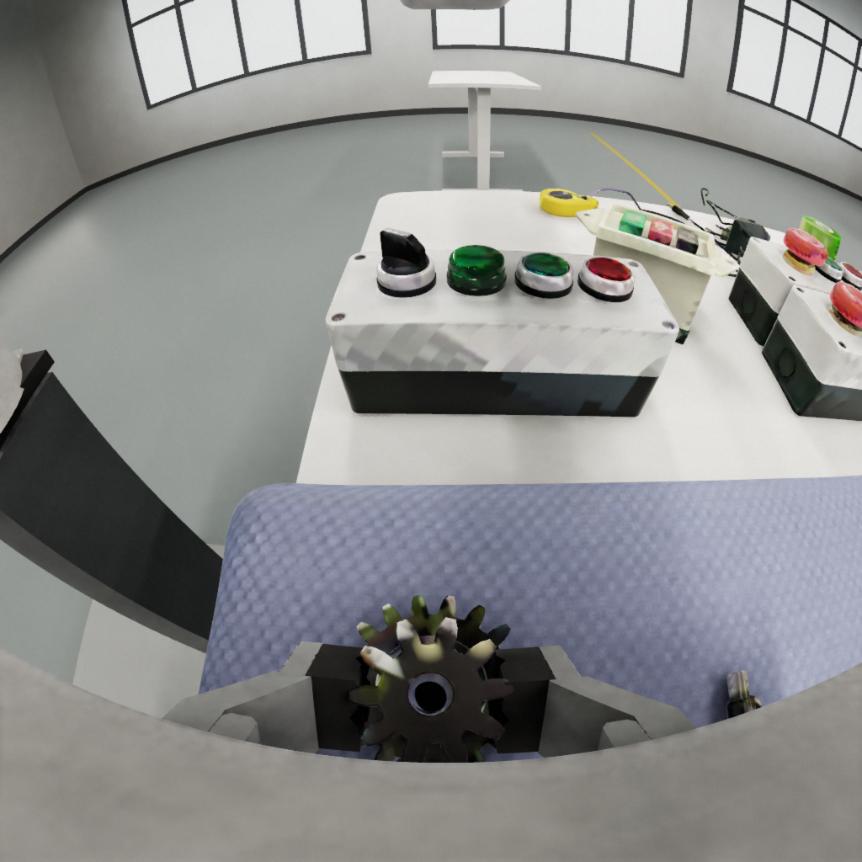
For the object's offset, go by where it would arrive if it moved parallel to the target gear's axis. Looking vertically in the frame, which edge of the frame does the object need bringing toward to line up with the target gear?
The top edge
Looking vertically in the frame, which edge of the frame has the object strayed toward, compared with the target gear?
The bottom edge
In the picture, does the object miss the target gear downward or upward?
It misses downward in the picture.
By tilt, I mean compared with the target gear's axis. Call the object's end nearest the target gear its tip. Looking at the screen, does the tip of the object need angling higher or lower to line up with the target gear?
Lower
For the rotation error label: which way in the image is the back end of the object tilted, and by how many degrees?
Right, 3°
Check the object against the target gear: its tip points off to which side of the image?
Left
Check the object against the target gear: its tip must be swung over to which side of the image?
Right
